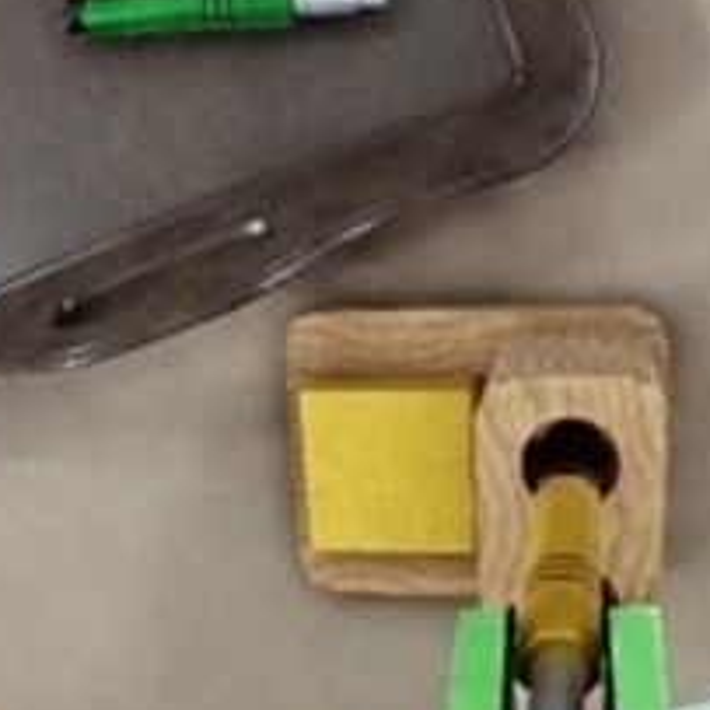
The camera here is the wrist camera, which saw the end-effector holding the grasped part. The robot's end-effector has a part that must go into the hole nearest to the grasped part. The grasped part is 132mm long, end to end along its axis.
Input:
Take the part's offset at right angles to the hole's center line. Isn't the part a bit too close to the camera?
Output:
Yes
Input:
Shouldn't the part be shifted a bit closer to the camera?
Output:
No
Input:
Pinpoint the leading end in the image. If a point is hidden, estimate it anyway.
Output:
[568, 491]
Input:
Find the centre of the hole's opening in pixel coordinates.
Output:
[570, 465]
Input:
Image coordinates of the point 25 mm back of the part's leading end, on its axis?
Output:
[566, 537]
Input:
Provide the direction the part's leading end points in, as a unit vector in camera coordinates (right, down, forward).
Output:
[0.07, -0.24, 0.97]
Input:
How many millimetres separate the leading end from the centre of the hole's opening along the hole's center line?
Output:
Unclear from this far: roughly 6 to 32 mm. A closer look would settle it.
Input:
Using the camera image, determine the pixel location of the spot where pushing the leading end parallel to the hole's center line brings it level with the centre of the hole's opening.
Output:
[571, 451]
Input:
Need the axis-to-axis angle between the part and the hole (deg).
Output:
1
